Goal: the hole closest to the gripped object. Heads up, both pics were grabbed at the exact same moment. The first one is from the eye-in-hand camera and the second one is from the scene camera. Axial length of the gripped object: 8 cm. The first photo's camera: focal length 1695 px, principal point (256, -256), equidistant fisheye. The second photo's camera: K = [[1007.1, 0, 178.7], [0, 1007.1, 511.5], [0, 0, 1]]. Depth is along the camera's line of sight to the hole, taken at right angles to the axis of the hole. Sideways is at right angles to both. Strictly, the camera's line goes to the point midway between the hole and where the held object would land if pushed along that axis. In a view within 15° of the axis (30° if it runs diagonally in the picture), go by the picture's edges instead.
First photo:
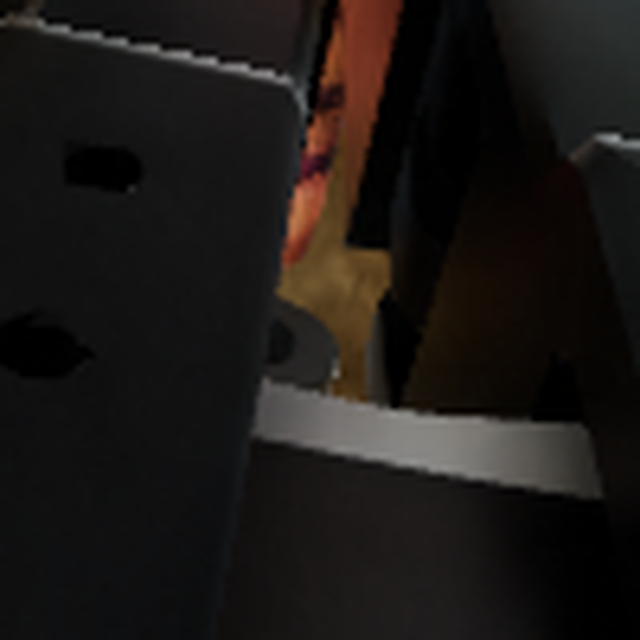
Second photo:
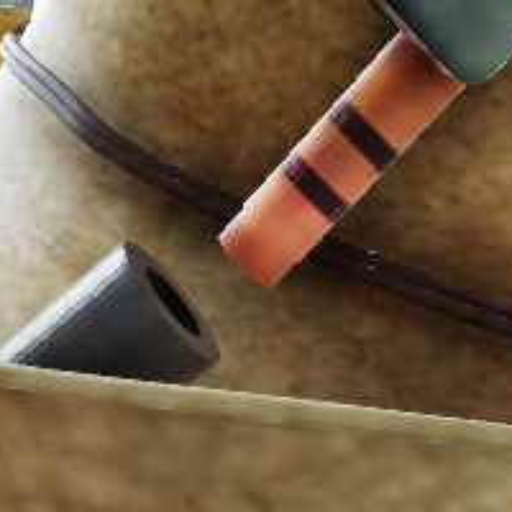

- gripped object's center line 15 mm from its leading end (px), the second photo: (346, 152)
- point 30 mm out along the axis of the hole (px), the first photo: (316, 10)
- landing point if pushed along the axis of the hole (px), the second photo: (183, 313)
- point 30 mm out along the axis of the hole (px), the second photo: (408, 109)
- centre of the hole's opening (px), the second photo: (173, 301)
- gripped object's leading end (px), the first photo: (264, 243)
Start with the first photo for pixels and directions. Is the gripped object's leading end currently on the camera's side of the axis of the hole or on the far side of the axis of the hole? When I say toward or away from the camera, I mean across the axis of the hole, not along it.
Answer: far side
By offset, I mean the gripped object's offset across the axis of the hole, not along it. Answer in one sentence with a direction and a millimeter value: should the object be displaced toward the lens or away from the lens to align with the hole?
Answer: It should be displaced 1.6 mm toward the lens.
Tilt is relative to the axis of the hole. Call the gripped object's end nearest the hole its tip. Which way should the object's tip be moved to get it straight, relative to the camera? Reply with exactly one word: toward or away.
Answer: toward
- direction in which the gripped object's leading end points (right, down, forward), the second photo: [-0.66, 0.65, 0.38]
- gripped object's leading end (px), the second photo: (243, 264)
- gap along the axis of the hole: 8.2 mm
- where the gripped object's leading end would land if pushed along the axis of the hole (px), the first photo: (246, 326)
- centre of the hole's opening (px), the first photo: (245, 336)
